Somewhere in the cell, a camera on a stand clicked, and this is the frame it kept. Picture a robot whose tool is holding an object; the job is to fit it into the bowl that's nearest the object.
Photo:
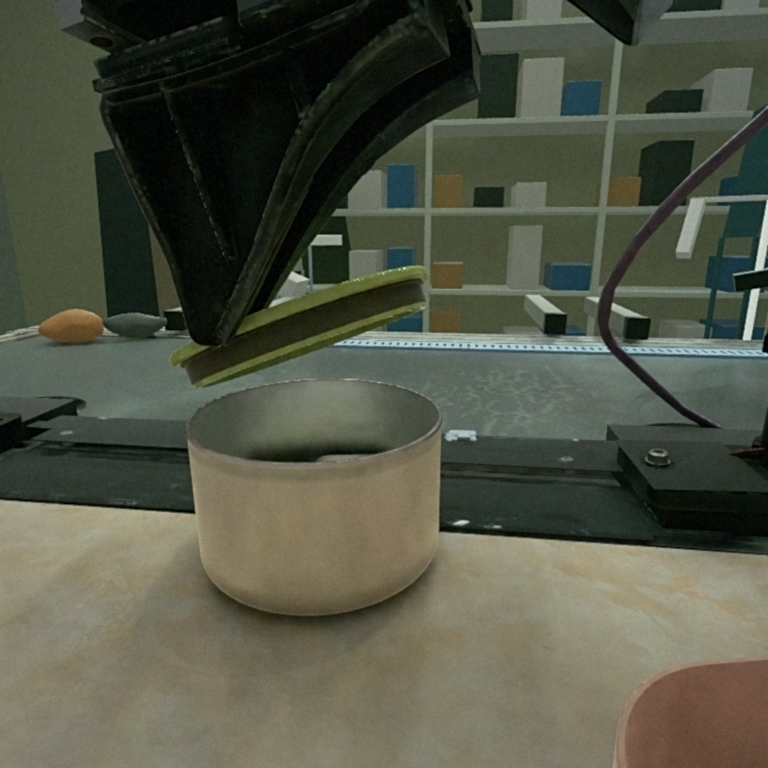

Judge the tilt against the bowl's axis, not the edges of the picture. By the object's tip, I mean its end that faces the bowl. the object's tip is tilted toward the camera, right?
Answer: yes
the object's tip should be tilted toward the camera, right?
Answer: no
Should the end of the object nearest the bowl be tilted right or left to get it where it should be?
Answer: left
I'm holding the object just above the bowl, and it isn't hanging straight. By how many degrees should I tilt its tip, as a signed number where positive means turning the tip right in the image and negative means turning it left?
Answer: -18.3°
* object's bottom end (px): (313,348)
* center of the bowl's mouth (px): (317,414)
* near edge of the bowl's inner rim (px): (318,462)
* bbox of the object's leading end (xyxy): [196, 306, 425, 389]
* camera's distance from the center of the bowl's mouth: 25.2 cm
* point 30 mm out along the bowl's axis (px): (314,350)
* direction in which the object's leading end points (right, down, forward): [0.34, 0.94, 0.07]
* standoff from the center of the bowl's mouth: 30.8 mm
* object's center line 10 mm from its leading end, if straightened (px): (313,325)
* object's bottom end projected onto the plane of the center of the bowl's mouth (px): (316,413)
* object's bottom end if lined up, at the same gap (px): (314,348)
